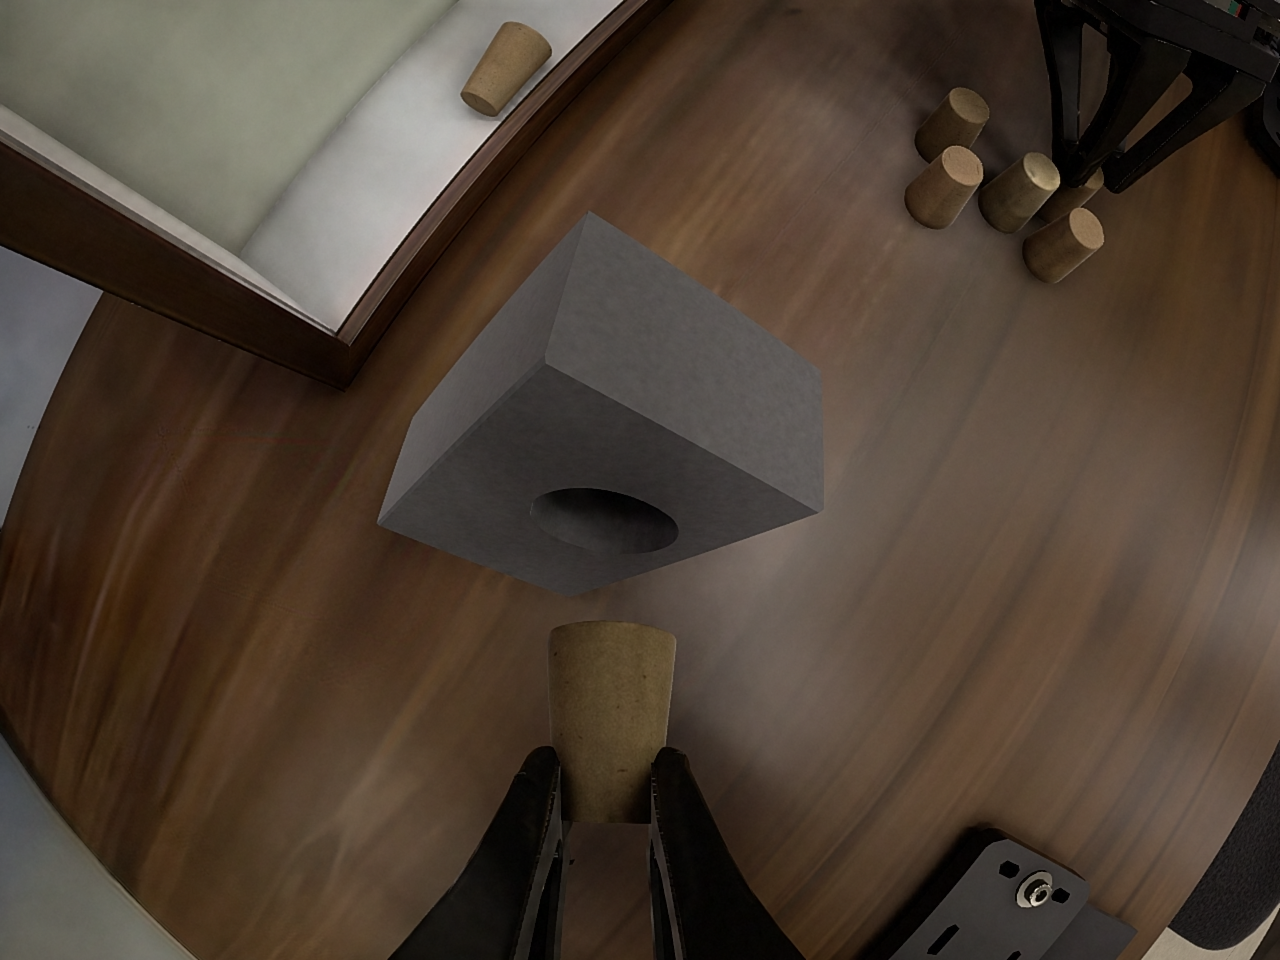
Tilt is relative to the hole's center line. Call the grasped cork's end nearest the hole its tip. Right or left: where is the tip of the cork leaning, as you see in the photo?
left

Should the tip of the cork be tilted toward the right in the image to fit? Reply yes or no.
yes

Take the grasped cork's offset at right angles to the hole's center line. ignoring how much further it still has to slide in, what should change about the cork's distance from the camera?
make it closer

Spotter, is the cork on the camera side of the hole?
No

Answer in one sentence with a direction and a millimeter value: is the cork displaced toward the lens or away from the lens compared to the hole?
It is displaced 1.9 mm away from the lens.

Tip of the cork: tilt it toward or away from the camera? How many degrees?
Toward, 2°

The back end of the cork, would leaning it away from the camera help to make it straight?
Yes

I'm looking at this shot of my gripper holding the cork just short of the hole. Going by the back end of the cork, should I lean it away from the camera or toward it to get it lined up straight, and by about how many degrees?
Away from the camera, 2°

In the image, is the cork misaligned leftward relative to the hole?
No

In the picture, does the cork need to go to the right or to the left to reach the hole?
It needs to go to the left.

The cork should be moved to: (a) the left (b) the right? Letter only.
a
